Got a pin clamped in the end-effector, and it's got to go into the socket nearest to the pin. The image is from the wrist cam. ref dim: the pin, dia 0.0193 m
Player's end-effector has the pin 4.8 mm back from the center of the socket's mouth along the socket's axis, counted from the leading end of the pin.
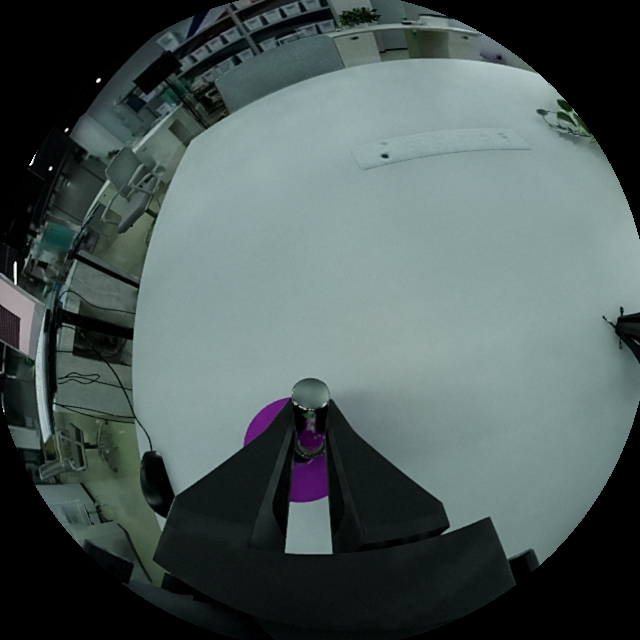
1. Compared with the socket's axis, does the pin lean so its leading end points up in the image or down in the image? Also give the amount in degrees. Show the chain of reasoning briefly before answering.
Leading end at (310, 444)
50 mm back along its center line: (310, 410)
If it were straight, that would be at (307, 444)
The difference has a component of 35.4 px up in the image
At about 2.38 px/mm, that's 35.4 / 2.38 = 14.9 mm
Its tail end leans asin(14.9 / 50) = 17° that way, so its leading end points down in the image
=> 17° down
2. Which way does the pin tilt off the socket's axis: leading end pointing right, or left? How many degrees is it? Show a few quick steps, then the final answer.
Leading end at (310, 444)
50 mm back along its center line: (310, 410)
If it were straight, that would be at (307, 444)
The difference has a component of 2.3 px right
At about 2.47 px/mm, that's 2.3 / 2.47 = 0.9 mm
Its tail end leans asin(0.9 / 50) = 1° that way, so its leading end points left
=> 1° left
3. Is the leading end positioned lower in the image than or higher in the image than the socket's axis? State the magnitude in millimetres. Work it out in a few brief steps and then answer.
Leading end at (310, 444), socket at (298, 449)
Gap along the axis ≈ 4.8 mm
Pushed straight in, it lands at (310, 444)
Its miss has a component of 5.6 px up in the image
Scale that way ≈ 1.53 px/mm
Offset = 5.6 / 1.53 = 3.7 mm
=> 3.7 mm higher
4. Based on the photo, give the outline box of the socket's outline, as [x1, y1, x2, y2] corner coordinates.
[280, 432, 316, 466]
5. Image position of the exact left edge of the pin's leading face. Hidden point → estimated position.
(294, 444)
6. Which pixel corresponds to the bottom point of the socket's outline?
(298, 467)
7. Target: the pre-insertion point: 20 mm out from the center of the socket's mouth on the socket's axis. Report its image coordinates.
(295, 450)
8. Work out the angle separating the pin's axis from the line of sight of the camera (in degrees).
17
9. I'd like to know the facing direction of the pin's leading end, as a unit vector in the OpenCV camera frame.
[-0.04, 0.75, 0.66]
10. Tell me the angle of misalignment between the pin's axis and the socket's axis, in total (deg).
17
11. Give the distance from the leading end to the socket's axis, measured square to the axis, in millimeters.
8.4
